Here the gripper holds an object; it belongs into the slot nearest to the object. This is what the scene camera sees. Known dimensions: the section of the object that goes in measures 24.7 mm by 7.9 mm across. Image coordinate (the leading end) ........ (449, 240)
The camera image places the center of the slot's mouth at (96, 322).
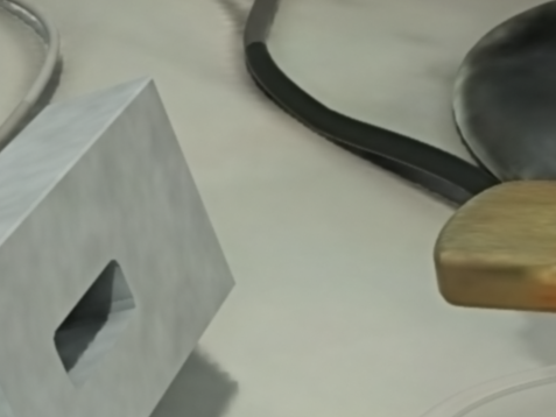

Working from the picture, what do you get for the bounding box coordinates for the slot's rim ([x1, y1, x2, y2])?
[50, 254, 138, 395]
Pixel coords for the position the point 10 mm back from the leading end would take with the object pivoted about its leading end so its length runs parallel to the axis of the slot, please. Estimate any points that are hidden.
(523, 224)
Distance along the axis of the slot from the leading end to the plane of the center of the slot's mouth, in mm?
57.4 mm
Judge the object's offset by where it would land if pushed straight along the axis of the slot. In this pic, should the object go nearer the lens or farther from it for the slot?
Farther
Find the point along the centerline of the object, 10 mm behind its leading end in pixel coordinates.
(523, 243)
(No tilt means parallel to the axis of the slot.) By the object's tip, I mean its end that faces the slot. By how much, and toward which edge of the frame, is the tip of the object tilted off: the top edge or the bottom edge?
14° toward the top edge
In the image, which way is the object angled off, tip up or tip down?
Tip up
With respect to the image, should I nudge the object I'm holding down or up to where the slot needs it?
down
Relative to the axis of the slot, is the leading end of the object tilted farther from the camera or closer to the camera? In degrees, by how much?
Farther, 5°
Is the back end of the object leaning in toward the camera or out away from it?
toward
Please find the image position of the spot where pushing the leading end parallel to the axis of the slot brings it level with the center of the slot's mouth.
(82, 320)
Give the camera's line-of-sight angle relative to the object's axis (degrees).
68°
